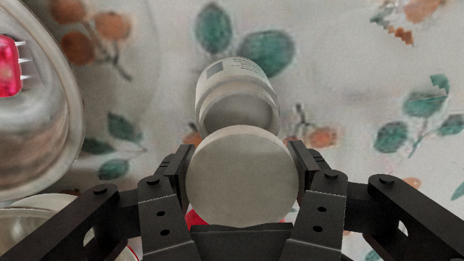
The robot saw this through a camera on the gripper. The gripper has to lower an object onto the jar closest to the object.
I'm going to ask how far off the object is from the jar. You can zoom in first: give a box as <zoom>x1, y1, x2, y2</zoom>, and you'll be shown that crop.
<zoom>140, 51, 350, 261</zoom>
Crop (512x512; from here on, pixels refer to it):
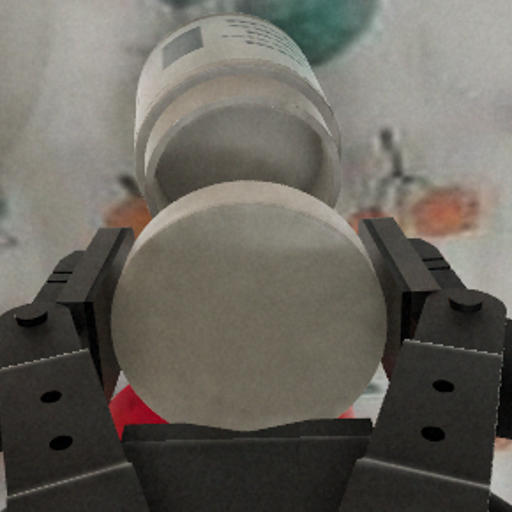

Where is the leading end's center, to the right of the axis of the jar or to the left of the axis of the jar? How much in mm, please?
3.6 mm left

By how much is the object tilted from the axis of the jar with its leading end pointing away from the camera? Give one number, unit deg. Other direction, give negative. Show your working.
Leading end at (247, 301)
10 mm back along its center line: (248, 326)
If it were straight, that would be at (253, 336)
The difference has a component of 9.1 px nearer to the camera
At about 4.0 px/mm, that's 9.1 / 4.0 = 2.3 mm
Its rear end leans asin(2.3 / 10) = 13° that way, so its leading end points further from the camera
Answer: 13

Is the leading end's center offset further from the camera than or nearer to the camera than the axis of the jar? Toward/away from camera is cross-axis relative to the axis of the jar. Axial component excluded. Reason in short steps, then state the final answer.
Leading end at (247, 301), jar at (244, 187)
Gap along the axis ≈ 22.0 mm
Pushed straight on, it lands at (237, 238)
Its miss has a component of 49.3 px further from the camera
Scale that way ≈ 3.78 px/mm
Offset = 49.3 / 3.78 = 13.0 mm
Answer: Further

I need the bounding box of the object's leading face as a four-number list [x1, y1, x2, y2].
[121, 180, 376, 409]

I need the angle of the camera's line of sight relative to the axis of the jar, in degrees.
31

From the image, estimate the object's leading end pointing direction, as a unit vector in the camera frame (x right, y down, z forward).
[0.03, -0.33, 0.94]

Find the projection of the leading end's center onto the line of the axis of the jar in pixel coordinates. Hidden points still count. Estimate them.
(256, 246)
